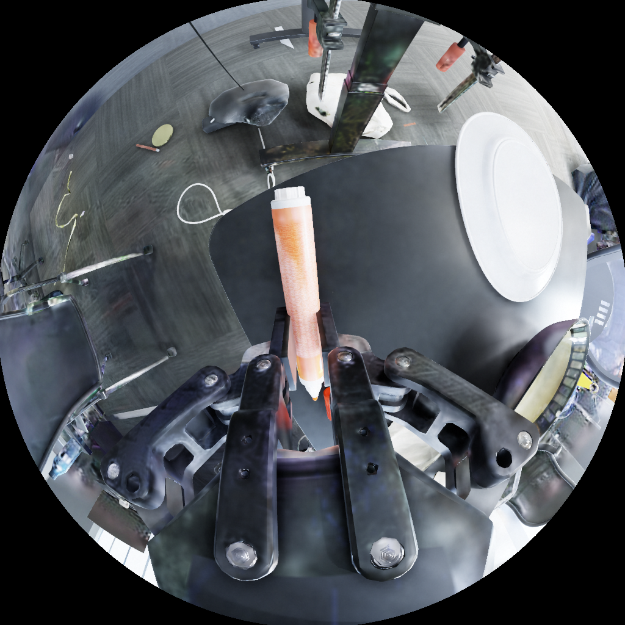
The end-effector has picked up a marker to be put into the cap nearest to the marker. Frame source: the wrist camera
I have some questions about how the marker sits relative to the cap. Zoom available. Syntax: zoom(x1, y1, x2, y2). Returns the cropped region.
zoom(270, 360, 370, 460)
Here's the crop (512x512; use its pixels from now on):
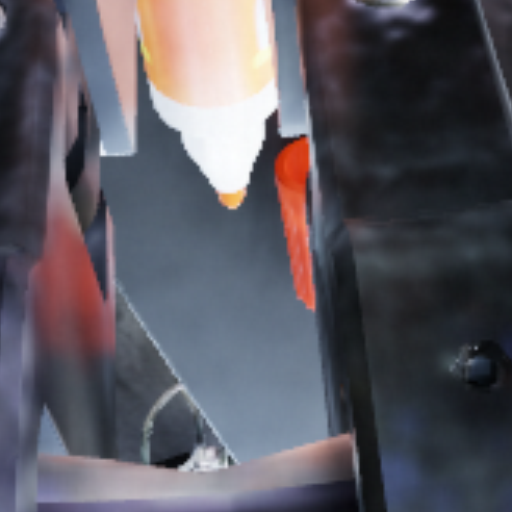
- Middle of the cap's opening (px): (322, 162)
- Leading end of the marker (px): (233, 206)
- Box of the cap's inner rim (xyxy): [284, 140, 360, 187]
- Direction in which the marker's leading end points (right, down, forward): [0.09, 0.85, 0.53]
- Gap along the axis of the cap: 3.9 mm
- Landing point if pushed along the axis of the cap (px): (235, 227)
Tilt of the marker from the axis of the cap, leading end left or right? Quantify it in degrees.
Left, 1°
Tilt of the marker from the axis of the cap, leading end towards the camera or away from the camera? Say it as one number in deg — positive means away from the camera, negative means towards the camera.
14
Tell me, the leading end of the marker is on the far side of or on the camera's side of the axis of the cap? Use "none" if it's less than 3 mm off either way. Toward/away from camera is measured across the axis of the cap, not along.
Camera's side
